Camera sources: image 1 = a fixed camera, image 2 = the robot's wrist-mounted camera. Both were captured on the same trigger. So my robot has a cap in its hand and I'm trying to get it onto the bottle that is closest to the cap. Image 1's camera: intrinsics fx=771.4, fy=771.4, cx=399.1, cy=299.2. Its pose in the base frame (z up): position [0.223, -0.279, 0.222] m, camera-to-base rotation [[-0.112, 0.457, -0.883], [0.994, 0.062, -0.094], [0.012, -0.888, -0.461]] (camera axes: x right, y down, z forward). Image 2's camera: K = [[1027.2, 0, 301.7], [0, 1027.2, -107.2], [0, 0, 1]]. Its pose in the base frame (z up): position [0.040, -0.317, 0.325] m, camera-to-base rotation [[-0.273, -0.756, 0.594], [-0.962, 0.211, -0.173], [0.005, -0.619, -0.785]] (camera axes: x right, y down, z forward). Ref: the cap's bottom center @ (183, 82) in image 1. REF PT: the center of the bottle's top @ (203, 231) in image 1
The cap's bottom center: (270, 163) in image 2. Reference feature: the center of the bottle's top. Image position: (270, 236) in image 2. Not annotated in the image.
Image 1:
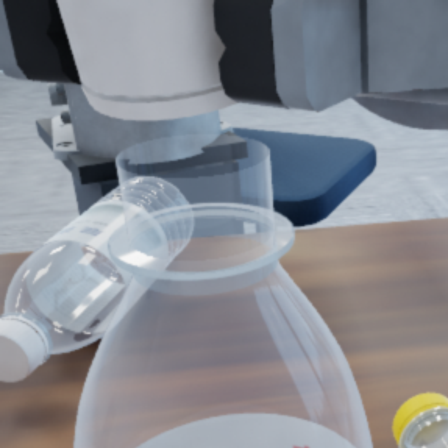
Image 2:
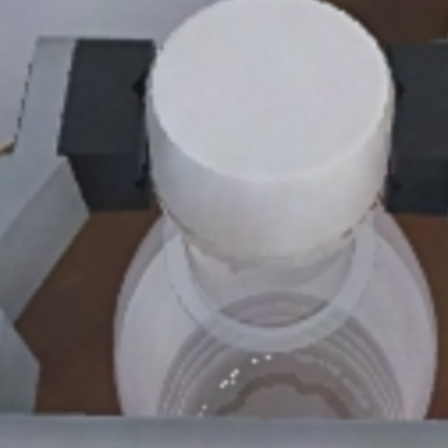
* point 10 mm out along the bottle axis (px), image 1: (197, 178)
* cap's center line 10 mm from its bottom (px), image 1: (168, 22)
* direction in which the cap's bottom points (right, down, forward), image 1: [0.07, 0.80, 0.60]
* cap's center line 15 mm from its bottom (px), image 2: (270, 94)
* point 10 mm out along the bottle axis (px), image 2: (268, 211)
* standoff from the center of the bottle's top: 2.68 cm
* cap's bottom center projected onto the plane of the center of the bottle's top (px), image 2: (273, 235)
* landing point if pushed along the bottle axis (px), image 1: (200, 230)

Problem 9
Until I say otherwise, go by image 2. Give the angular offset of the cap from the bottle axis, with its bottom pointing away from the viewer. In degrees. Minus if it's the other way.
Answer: -10.3

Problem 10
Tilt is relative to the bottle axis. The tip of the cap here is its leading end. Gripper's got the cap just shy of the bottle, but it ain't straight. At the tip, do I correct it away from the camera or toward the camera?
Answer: Away

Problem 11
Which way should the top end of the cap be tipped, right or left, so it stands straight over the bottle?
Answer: It should be tipped left.

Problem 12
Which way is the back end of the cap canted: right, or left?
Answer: It's canted right.
